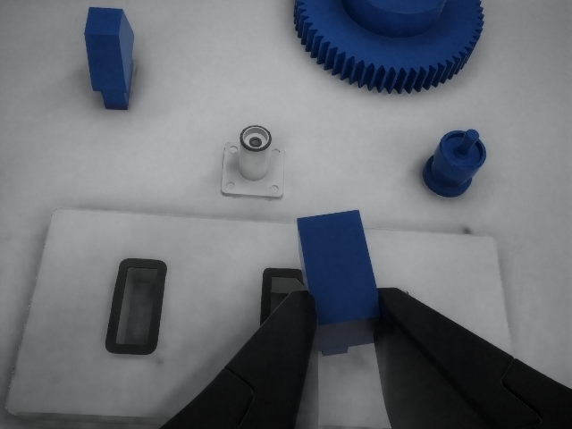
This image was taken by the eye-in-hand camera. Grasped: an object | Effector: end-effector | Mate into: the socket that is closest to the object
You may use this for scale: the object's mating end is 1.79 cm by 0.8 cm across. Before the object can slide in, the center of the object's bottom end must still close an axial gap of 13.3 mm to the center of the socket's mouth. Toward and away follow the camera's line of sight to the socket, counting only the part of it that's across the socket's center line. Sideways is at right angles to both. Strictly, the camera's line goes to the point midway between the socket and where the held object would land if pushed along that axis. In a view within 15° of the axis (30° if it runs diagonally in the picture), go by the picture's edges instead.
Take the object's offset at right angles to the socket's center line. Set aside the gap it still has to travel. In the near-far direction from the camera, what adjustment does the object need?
Move it farther from the camera.
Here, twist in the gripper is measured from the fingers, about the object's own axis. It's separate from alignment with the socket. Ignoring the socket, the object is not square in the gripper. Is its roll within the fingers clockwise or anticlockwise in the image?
Anticlockwise
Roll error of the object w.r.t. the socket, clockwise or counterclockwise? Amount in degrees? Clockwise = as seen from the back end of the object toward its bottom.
counterclockwise, 8°
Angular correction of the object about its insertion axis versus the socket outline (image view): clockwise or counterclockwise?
clockwise
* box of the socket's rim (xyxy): [269, 276, 310, 350]
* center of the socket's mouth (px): (290, 312)
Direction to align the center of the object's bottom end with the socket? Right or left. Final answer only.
left
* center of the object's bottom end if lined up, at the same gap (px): (295, 293)
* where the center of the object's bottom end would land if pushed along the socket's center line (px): (325, 331)
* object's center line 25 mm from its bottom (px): (338, 269)
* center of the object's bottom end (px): (333, 314)
